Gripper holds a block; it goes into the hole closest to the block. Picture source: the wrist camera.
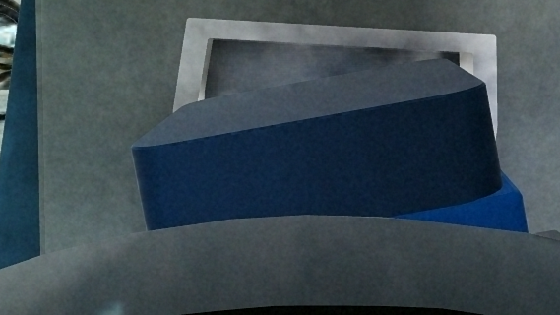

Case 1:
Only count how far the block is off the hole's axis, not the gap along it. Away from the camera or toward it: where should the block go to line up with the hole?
Toward it
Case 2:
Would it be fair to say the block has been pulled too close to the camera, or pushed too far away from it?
pushed
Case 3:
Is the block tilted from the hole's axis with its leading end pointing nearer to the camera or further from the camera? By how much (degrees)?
11.5° further
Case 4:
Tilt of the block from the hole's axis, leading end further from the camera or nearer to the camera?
Further
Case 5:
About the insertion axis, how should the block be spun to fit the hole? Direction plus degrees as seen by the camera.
CW 13.9°
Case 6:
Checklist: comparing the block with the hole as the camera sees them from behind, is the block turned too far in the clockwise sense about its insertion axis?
No
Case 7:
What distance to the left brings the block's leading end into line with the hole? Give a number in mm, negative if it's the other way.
+0.1
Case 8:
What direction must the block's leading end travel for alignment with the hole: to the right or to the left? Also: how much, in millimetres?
0.1 mm left
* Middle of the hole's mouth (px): (333, 161)
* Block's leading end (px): (336, 197)
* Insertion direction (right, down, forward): [-0.03, -0.24, 0.97]
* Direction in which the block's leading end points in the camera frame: [0.01, -0.05, 1.00]
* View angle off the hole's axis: 23.0°
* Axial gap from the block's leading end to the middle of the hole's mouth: 10.3 mm
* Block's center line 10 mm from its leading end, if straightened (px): (338, 216)
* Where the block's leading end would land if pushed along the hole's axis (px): (335, 178)
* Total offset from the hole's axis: 4.6 mm
